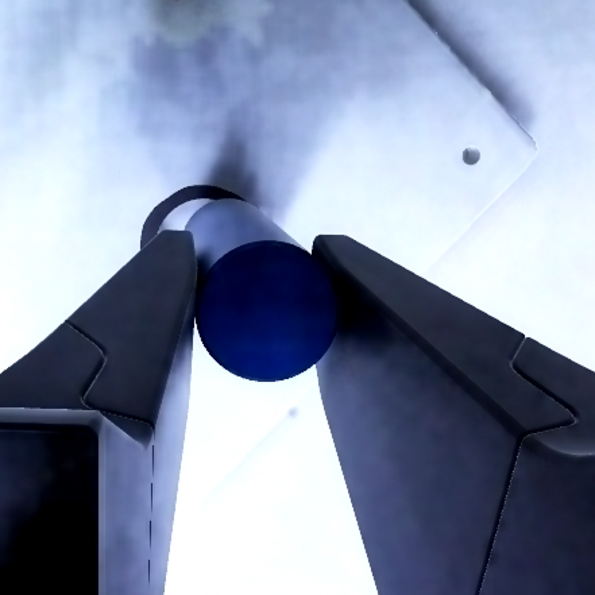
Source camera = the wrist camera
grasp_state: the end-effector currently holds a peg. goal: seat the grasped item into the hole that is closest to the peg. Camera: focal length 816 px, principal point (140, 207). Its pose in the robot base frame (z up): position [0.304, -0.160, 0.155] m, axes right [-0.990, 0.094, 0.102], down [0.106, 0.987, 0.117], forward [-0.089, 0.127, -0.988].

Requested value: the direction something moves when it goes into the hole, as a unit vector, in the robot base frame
[0.00, 0.00, -1.00]
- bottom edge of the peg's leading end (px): (227, 291)
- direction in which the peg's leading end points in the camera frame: [0.02, -0.10, 0.99]
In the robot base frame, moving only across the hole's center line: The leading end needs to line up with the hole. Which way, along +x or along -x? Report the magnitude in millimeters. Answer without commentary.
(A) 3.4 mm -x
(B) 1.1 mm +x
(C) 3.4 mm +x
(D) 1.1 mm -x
C
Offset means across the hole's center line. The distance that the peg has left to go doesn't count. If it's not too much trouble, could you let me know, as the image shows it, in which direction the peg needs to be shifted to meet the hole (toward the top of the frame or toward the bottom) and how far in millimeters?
Toward the bottom of the frame, 1.1 mm
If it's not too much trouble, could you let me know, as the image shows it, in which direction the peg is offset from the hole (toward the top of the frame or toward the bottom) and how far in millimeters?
Toward the top of the frame, 1.1 mm
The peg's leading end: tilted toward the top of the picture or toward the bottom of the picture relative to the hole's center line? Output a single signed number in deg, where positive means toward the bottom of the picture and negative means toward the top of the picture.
1
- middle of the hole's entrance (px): (203, 246)
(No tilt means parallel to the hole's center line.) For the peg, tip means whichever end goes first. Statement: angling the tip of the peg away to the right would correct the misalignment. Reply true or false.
false
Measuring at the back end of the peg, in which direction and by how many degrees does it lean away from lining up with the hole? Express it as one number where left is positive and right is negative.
+7°
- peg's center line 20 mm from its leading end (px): (239, 265)
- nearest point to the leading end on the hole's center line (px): (208, 251)
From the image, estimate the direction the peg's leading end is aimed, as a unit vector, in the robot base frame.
[-0.12, 0.03, -0.99]
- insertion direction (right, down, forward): [-0.10, -0.12, 0.99]
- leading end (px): (227, 245)
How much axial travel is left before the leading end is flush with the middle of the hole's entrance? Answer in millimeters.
Hard to tell when looking along the axis: roughly 0 to 8 mm. A look from the side would settle it.
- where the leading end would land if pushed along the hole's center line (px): (221, 240)
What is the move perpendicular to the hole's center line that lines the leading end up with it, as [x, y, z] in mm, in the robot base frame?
[3.4, 0.8, 0.0]
